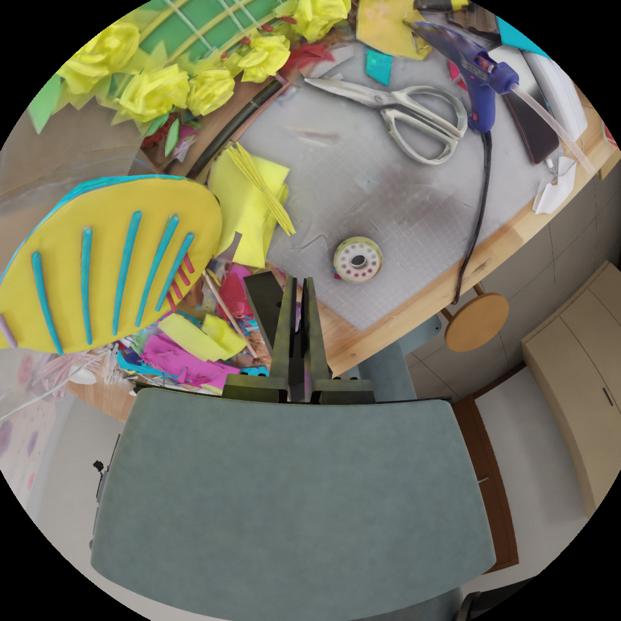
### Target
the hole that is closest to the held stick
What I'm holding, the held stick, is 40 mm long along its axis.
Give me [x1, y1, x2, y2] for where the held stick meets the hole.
[250, 280, 350, 380]
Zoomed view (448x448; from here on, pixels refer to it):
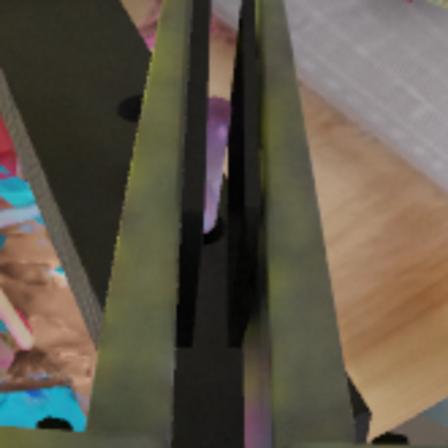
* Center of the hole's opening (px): x=203, y=228
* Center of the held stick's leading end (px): x=200, y=222
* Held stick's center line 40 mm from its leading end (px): x=214, y=109
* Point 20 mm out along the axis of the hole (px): x=201, y=154
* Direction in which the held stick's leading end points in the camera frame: [-0.11, 0.54, 0.84]
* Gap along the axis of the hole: 3.4 mm
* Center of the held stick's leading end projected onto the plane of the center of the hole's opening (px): x=201, y=234
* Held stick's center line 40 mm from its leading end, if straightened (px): x=196, y=60
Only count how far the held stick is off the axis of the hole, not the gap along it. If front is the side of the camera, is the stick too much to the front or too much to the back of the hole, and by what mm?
Too much to the front, 1.5 mm.
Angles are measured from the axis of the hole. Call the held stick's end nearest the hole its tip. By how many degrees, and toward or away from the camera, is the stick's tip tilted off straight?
17 degrees, away from the camera.
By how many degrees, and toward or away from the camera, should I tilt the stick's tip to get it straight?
17 degrees, toward the camera.
